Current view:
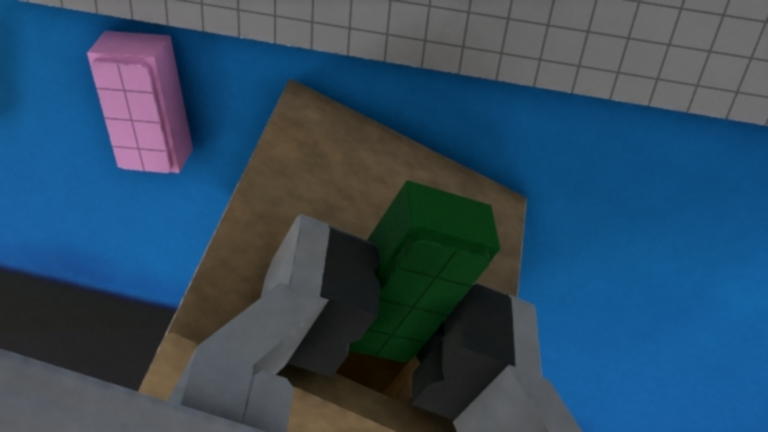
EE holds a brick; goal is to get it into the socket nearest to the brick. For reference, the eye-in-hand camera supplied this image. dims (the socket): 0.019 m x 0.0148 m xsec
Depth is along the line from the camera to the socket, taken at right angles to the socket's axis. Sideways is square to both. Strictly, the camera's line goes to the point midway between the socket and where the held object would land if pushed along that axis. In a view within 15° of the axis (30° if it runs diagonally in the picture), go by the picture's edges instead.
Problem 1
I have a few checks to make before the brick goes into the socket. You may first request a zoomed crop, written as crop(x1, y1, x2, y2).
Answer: crop(190, 92, 530, 432)
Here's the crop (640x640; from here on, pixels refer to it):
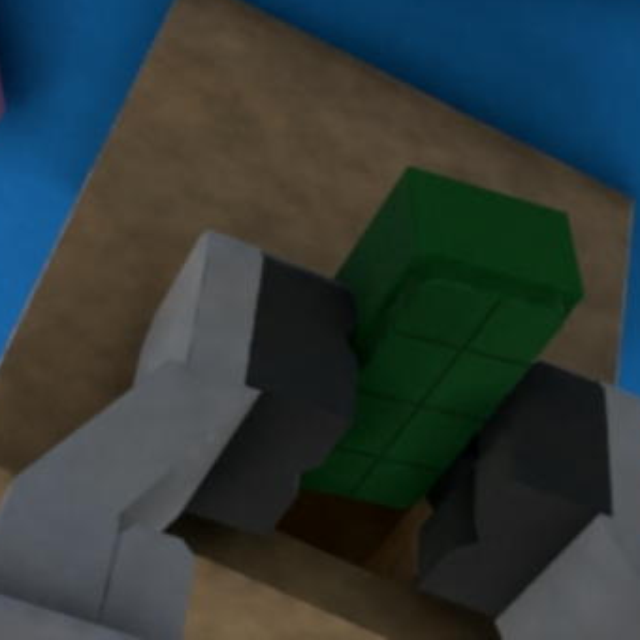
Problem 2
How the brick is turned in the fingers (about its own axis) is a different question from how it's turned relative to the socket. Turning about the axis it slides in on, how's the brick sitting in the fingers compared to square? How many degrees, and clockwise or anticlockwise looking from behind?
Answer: 8 degrees anticlockwise
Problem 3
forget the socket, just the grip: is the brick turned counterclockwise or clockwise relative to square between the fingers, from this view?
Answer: counterclockwise
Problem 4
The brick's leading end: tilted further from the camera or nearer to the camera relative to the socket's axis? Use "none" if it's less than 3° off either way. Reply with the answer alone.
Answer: none
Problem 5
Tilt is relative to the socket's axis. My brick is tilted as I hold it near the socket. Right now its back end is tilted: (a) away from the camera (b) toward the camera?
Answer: a
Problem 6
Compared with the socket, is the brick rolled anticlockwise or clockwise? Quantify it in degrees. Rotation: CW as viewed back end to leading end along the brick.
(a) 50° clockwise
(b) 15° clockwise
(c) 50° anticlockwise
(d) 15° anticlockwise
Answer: d
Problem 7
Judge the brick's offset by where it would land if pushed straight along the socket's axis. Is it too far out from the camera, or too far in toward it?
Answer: Too far out from the camera, 1 mm.
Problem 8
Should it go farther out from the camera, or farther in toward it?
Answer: Farther in toward the camera, 1 mm.
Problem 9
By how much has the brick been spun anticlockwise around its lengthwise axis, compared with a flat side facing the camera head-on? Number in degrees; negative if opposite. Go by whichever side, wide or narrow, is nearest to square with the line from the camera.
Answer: 32
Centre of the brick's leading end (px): x=338, y=455
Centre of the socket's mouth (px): x=341, y=492
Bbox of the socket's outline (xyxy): [234, 395, 440, 593]
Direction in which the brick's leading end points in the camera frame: [-0.43, 0.65, 0.63]
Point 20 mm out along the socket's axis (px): x=436, y=371
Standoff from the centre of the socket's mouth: 3 mm
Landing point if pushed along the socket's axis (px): x=325, y=472
